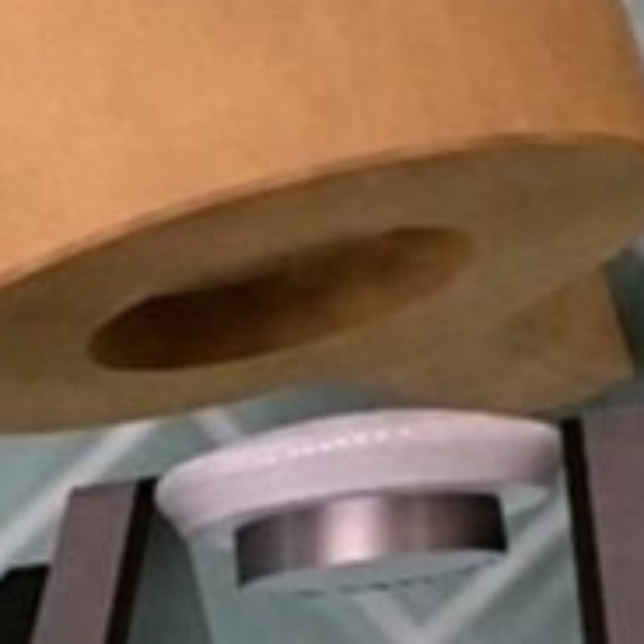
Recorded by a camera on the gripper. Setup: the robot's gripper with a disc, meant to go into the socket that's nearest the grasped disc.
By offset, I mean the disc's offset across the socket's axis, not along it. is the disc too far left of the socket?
no
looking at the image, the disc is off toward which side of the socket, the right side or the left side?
the right side
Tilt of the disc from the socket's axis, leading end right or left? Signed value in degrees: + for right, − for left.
9
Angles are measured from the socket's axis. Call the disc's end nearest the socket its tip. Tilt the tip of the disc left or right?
Left
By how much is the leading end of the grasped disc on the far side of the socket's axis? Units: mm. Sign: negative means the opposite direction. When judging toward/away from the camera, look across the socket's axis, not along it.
-10.8
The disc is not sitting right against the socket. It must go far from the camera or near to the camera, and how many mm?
Far from the camera, by 10.8 mm.
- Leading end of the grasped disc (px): x=356, y=422
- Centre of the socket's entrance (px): x=285, y=302
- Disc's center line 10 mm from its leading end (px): x=372, y=563
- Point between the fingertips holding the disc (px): x=383, y=604
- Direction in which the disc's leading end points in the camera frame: [-0.12, -0.92, 0.36]
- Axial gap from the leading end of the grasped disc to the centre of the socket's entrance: 12.5 mm
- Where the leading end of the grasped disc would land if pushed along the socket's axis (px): x=312, y=258
